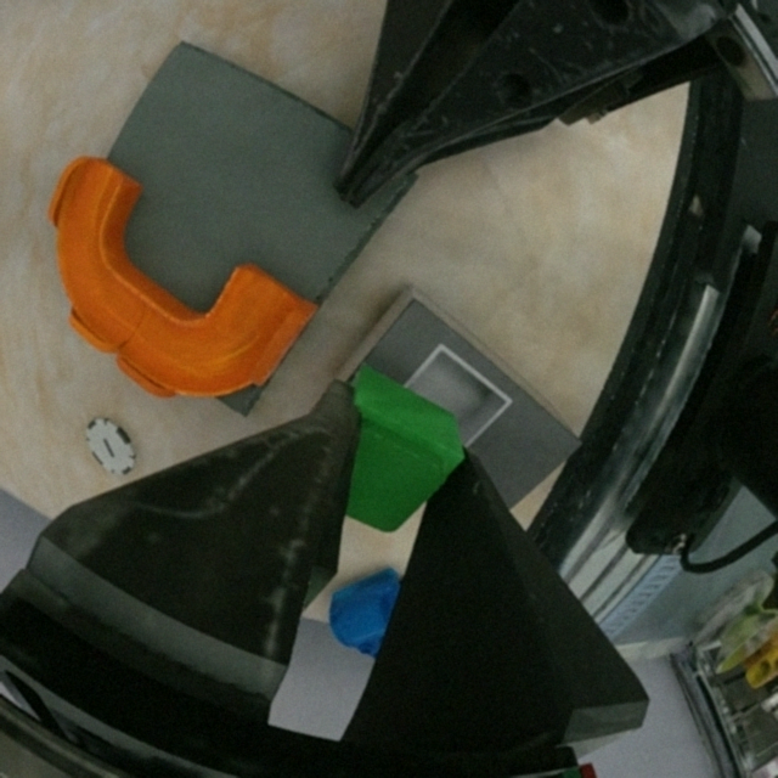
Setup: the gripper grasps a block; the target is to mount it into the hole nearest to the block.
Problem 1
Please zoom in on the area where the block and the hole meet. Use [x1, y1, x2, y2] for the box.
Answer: [140, 250, 570, 680]
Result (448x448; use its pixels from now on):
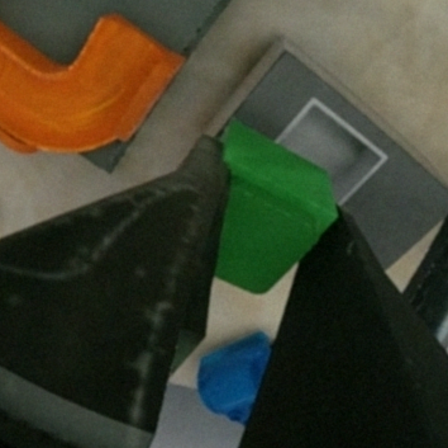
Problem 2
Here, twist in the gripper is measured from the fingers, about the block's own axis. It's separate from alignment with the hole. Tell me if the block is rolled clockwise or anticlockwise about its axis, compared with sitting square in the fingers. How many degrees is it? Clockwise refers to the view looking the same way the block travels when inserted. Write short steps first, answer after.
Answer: Across its leading end, its midline runs from x=204, y=162 to x=295, y=210
Square in the fingers, that would run from x=203, y=162 to x=295, y=210
So it's rolled about 1° clockwise
So: clockwise, 1°
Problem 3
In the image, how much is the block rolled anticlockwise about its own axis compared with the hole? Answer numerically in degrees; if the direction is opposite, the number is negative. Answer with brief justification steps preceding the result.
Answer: Across its leading end, its midline runs from x=204, y=162 to x=295, y=210
Matched to the hole, that would run from x=207, y=157 to x=291, y=214
So it's rolled about 6° anticlockwise
So: 6
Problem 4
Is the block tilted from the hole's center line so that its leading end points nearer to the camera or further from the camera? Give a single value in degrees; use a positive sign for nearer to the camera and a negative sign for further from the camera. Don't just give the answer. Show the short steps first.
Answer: If it were straight, the block would be seen about 30° from end-on
It's seen about 34° from end-on
Its rear end leans 34 - 30 = 4° further from the camera, so its leading end points nearer to the camera
So: 4
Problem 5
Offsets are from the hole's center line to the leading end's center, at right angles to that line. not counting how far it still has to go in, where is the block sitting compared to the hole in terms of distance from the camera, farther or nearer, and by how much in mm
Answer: nearer, 6.6 mm
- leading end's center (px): x=250, y=187
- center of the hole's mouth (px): x=316, y=167
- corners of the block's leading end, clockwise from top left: x=233, y=115, x=328, y=170, x=265, y=245, x=179, y=201
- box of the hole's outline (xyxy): [250, 102, 382, 223]
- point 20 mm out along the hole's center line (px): x=323, y=198
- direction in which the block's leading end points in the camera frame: [0.04, -0.47, 0.88]
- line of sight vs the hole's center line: 27°
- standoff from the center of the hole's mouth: 22.3 mm
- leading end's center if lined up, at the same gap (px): x=324, y=202
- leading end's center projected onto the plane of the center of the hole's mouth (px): x=254, y=153
